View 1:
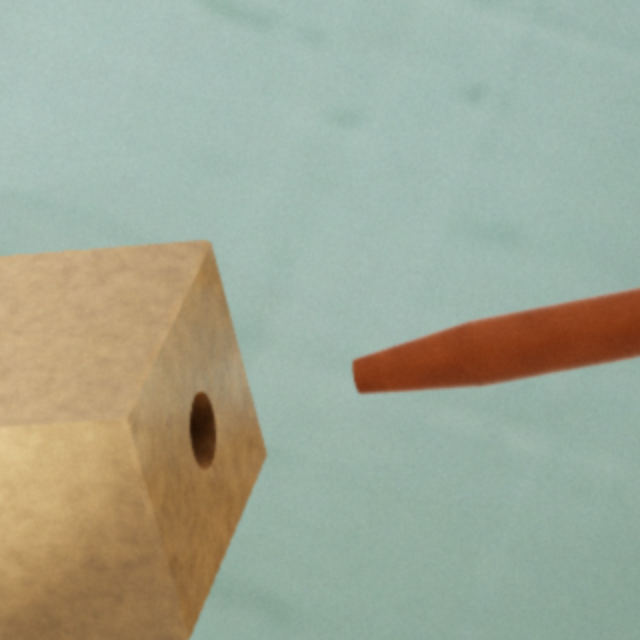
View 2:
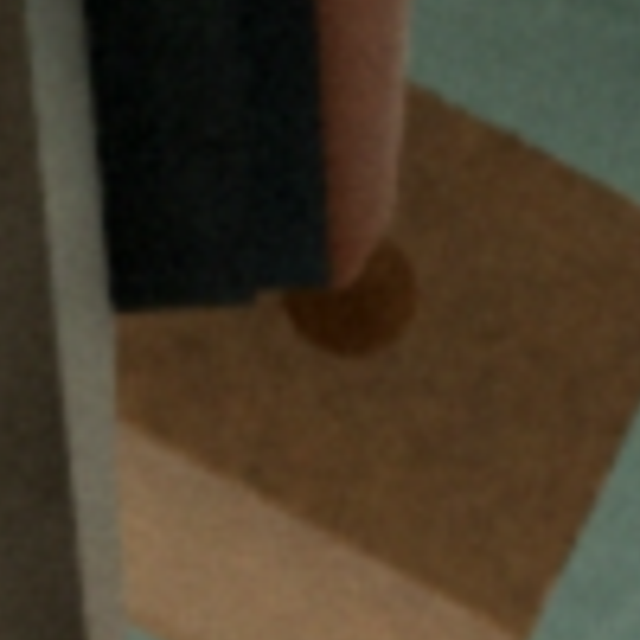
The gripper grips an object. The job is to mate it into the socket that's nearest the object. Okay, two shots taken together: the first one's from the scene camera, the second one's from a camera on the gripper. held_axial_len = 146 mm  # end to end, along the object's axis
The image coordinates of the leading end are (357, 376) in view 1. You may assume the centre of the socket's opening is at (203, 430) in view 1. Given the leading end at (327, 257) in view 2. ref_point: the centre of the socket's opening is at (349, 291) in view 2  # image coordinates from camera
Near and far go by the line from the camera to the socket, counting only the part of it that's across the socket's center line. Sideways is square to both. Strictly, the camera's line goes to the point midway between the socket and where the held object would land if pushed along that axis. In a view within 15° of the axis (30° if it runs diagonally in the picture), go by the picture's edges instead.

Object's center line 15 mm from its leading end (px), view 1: (506, 346)
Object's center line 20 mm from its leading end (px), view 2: (326, 154)
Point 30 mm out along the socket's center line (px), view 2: (432, 138)
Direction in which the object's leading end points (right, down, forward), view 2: [0.04, 0.39, 0.92]
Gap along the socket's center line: 16.3 mm
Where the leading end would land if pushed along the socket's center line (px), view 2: (288, 333)
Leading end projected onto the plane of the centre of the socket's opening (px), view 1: (198, 387)
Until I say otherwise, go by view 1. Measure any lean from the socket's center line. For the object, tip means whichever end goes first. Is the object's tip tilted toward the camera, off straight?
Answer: Yes.
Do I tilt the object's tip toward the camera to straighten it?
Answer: No.
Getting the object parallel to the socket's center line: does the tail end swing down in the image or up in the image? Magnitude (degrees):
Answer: 7.3° down
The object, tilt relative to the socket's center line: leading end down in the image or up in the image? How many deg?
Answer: 7.3° down
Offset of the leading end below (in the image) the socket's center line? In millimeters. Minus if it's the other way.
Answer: -4.2
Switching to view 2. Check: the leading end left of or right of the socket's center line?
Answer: Left
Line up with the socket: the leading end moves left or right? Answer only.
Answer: Right
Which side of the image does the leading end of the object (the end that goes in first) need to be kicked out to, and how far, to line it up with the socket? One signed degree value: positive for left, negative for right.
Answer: 6.6°
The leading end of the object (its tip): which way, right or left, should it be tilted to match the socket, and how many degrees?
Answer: Left, 6.6°
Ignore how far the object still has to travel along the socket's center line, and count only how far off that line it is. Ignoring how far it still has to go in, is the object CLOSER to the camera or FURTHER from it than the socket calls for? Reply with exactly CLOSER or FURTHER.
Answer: CLOSER
